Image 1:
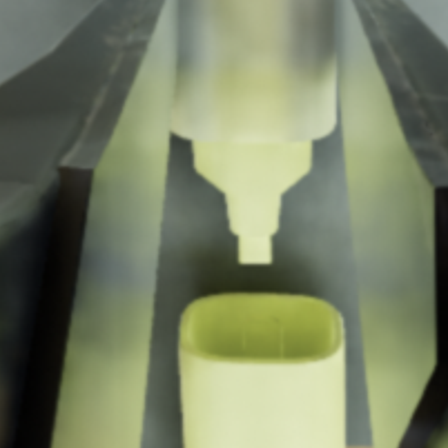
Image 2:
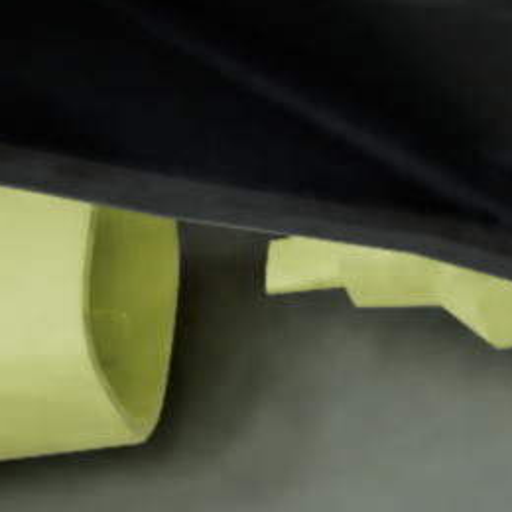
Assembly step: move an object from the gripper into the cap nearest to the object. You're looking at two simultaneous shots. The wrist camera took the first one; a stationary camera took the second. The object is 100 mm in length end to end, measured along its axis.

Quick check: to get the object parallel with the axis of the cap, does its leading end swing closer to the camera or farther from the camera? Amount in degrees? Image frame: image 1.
Closer, 1°
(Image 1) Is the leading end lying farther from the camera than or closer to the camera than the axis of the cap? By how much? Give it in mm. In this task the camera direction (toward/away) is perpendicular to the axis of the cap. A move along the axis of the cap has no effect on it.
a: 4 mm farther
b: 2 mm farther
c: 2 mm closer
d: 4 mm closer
b
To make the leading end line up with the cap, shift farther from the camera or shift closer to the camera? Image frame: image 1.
Closer
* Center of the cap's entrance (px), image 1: (260,327)
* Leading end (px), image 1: (254,261)
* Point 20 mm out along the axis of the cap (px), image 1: (256,200)
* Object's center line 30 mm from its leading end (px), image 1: (250,69)
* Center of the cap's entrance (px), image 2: (133,276)
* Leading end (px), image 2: (270,267)
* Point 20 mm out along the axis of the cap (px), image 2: (408,239)
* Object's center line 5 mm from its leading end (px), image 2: (337,258)
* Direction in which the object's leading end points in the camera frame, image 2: [-0.99, 0.13, 0.10]
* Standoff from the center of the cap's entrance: 9 mm
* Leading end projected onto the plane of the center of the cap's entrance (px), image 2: (142,284)
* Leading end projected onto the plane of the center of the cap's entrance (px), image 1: (256,319)
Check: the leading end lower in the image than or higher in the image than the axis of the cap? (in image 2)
Lower
